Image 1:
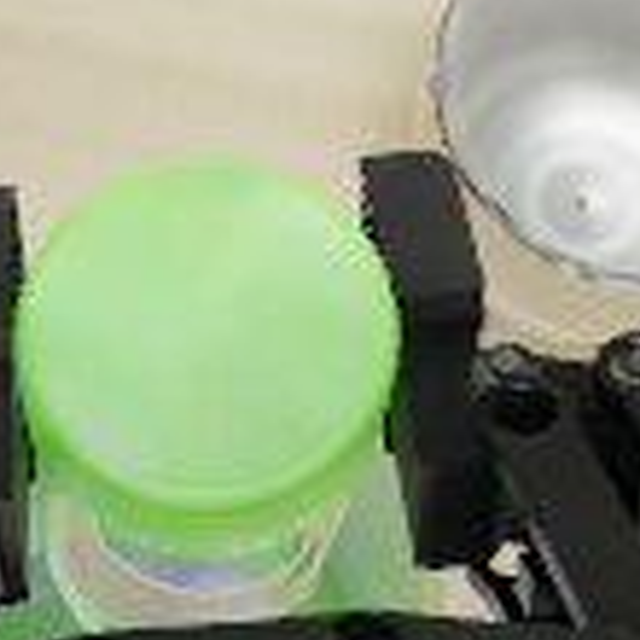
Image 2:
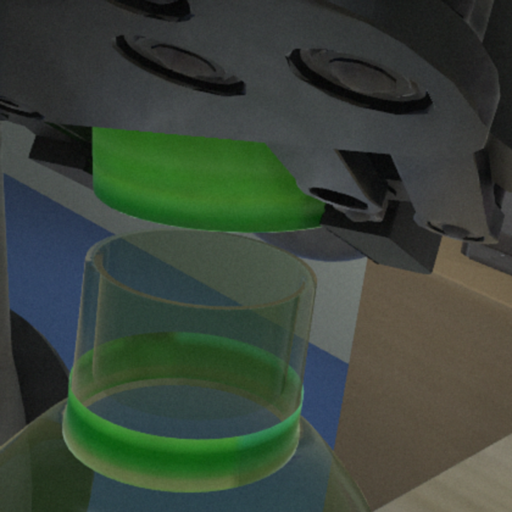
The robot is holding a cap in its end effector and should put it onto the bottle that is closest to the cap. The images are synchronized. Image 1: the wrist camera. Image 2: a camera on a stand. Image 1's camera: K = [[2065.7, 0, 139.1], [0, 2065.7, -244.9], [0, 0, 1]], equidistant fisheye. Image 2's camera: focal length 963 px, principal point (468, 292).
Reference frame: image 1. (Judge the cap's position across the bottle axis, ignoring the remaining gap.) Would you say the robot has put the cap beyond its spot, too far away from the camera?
Yes
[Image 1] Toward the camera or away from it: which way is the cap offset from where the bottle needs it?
Away
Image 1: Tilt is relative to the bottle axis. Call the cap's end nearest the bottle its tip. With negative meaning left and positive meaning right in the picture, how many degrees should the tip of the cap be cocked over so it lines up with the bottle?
-4°
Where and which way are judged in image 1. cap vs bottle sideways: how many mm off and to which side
1.8 mm, left
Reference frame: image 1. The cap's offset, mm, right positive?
-1.8 mm
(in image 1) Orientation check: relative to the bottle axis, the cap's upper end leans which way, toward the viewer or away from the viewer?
Toward
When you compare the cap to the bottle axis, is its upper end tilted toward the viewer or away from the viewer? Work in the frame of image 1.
Toward
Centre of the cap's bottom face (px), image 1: (204, 389)
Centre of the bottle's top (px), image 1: (206, 471)
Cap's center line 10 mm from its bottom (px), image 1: (202, 353)
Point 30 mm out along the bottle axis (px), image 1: (235, 357)
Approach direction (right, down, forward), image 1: [-0.04, 0.59, 0.81]
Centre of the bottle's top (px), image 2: (205, 266)
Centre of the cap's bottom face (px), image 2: (236, 192)
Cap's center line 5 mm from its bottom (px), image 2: (237, 148)
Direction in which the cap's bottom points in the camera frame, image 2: [-0.11, 0.93, 0.35]
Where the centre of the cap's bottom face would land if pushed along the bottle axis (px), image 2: (228, 255)
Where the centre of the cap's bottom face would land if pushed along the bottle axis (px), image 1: (198, 416)
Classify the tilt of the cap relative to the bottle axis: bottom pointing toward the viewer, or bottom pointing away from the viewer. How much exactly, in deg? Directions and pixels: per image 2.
1° toward
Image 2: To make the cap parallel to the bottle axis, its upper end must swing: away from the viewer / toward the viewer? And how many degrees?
1° toward
